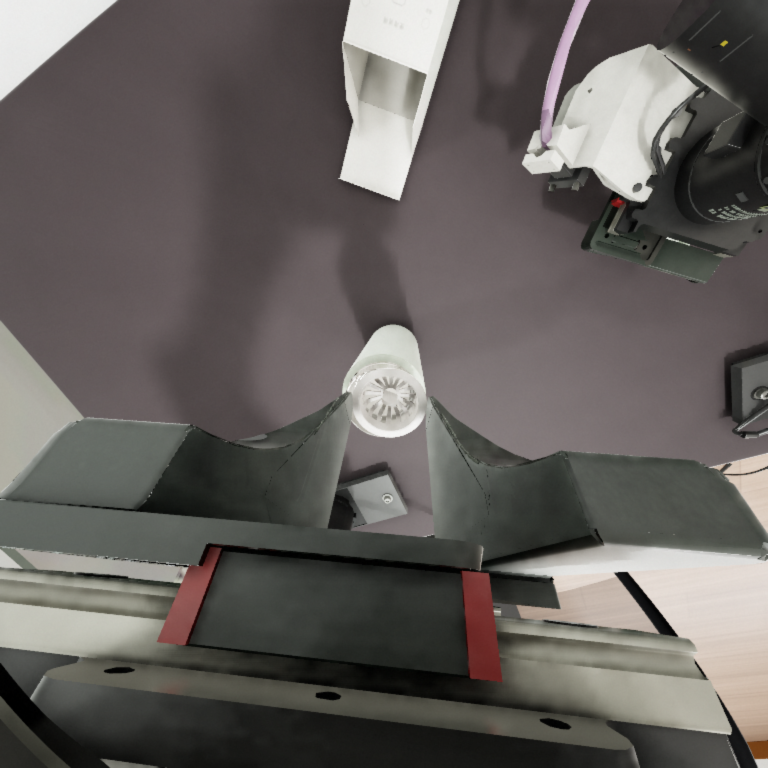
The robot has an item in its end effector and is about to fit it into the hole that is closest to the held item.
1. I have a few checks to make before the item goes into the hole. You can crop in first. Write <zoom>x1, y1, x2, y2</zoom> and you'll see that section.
<zoom>330, 290, 500, 460</zoom>
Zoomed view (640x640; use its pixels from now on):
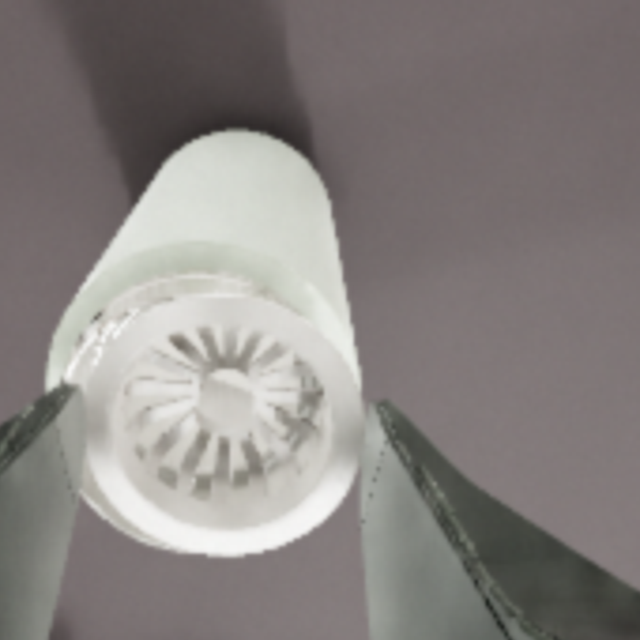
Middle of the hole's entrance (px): (194, 430)
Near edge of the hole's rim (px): (216, 303)
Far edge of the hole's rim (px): (173, 546)
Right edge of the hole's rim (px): (327, 454)
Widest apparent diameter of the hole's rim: 269 px
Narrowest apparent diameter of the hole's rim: 244 px
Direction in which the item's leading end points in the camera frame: [0.08, -0.35, 0.93]
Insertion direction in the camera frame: [0.08, -0.34, 0.94]
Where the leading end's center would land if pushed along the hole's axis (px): (230, 368)
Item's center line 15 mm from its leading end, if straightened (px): (222, 425)
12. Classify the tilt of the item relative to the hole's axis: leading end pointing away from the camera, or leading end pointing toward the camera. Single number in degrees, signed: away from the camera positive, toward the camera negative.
0
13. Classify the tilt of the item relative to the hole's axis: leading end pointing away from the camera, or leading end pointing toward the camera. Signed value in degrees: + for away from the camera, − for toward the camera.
0
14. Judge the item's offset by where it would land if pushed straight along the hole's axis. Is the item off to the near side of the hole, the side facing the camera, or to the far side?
near
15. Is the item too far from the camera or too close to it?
Too close to the camera, by 12.9 mm.
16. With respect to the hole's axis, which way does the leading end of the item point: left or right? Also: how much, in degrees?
0 deg
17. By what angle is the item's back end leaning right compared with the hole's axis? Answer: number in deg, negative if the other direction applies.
0
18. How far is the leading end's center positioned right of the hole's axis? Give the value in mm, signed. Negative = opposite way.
4.4
